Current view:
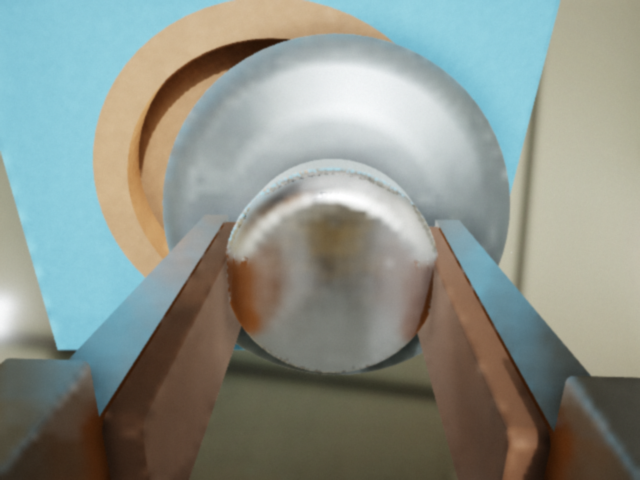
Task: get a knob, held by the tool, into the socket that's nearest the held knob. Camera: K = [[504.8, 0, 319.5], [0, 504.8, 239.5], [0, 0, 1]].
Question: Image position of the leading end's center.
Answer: (334, 217)
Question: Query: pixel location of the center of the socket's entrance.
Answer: (277, 192)
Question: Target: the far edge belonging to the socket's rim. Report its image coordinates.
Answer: (285, 308)
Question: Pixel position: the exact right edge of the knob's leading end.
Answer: (508, 213)
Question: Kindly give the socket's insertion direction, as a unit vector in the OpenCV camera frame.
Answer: [-0.05, -0.51, 0.86]
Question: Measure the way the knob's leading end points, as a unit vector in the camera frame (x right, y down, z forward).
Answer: [0.04, -0.26, 0.97]
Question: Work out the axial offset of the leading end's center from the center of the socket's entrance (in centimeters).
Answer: 2.2
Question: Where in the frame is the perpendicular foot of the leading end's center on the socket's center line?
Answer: (274, 237)
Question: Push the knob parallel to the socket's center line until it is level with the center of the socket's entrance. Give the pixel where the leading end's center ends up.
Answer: (327, 175)
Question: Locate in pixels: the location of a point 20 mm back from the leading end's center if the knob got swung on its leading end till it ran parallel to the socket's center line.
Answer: (342, 272)
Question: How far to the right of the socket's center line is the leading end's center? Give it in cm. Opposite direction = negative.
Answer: 1.2
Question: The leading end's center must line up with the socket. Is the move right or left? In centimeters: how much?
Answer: 1.2 cm left
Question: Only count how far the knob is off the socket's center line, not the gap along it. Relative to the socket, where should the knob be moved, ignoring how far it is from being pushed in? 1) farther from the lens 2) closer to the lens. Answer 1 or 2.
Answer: 1
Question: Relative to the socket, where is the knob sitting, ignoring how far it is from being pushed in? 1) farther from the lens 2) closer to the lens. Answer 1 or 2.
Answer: 2
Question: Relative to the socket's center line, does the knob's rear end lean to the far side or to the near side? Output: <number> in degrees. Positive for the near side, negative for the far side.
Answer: 16
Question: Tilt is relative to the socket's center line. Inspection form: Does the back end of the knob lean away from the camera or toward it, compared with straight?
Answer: The back end leans 16° toward the camera.
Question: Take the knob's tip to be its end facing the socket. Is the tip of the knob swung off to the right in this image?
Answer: Yes.
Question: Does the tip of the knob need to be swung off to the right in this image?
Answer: No.
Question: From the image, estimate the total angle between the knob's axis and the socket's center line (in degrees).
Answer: 16
